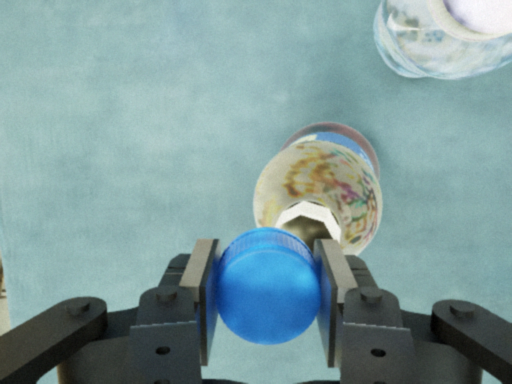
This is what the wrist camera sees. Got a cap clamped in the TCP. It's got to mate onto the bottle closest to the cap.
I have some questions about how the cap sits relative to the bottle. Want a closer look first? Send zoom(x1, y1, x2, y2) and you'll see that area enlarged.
zoom(180, 150, 390, 360)
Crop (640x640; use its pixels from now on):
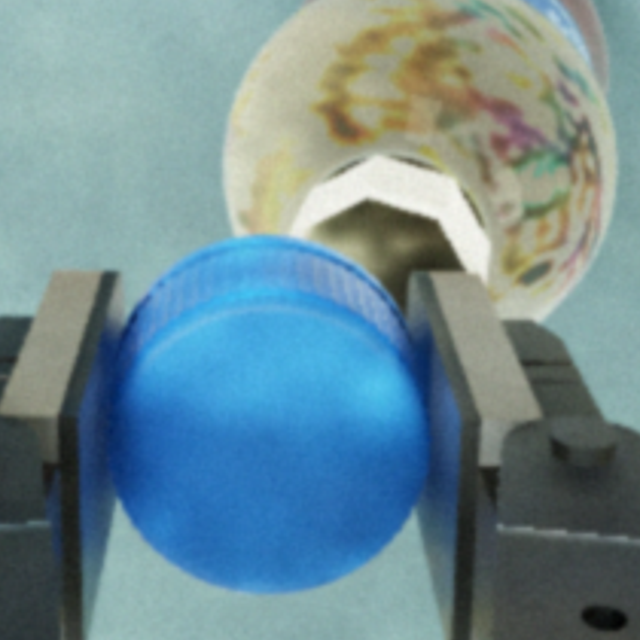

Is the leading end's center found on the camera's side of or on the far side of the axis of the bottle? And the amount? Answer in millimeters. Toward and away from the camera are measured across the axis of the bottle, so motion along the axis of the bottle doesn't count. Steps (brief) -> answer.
Leading end at (265, 379), bottle at (377, 288)
Gap along the axis ≈ 28.8 mm
Pushed straight on, it lands at (306, 287)
Its miss has a component of 24.8 px away from the camera
Scale that way ≈ 7.9 px/mm
Offset = 24.8 / 7.9 = 3.1 mm
Answer: Far side, 3.1 mm

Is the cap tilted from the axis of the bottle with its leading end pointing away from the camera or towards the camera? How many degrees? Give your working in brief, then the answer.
Leading end at (265, 379)
10 mm back along its center line: (267, 417)
If it were straight, that would be at (247, 419)
The difference has a component of 8.7 px towards the camera
At about 9.6 px/mm, that's 8.7 / 9.6 = 0.9 mm
Its tail end leans asin(0.9 / 10) = 5° that way, so its leading end points away from the camera
Answer: Away, 5°

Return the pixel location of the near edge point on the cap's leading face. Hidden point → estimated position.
(314, 241)

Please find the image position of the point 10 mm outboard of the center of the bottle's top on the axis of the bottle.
(368, 317)
